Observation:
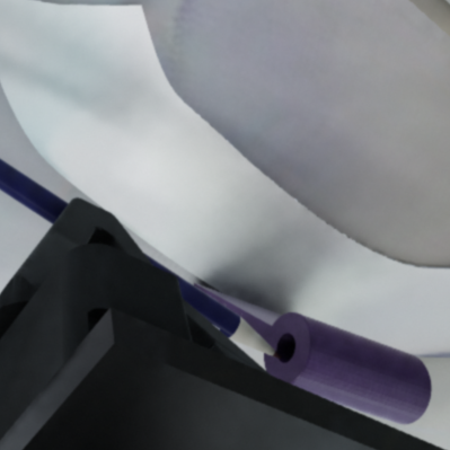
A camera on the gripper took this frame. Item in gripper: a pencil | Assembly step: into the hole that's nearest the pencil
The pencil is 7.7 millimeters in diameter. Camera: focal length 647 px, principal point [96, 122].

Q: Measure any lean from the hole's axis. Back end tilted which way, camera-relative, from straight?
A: Away from the camera.
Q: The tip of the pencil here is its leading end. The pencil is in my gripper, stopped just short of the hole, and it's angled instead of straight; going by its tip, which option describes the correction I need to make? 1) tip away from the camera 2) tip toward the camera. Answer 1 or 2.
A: 1
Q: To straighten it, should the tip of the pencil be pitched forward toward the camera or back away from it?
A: The tip should be pitched back away from the camera.
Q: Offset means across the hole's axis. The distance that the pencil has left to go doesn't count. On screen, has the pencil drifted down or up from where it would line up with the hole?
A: Down
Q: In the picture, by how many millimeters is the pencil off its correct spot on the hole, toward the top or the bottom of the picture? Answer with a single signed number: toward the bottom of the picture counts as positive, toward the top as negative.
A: +3.3 mm
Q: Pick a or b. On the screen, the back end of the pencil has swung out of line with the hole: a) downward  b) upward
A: b
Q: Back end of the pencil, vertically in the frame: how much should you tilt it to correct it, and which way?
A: 14°, down
